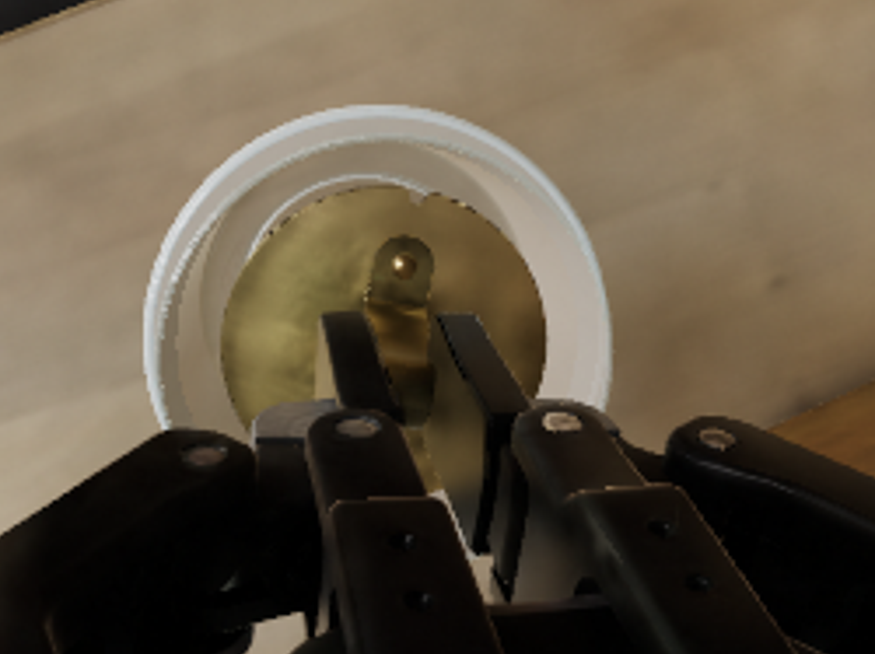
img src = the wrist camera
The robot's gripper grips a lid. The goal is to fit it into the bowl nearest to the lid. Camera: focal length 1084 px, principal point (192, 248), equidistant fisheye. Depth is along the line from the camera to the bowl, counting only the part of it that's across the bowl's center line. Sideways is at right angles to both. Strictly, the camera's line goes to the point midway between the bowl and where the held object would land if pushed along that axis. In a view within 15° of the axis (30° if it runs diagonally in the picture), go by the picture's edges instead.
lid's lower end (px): (384, 347)
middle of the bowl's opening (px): (387, 369)
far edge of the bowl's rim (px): (451, 563)
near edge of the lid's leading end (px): (331, 193)
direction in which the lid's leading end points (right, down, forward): [0.11, -0.18, 0.98]
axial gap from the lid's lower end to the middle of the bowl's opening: 0.13 cm
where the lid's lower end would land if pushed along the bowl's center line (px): (384, 346)
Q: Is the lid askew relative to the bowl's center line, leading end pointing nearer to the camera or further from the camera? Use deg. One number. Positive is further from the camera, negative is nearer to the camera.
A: -1
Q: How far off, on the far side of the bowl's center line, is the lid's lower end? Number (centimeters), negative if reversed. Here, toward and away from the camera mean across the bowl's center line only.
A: -0.43
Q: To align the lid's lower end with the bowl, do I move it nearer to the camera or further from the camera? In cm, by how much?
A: further, 0.43 cm
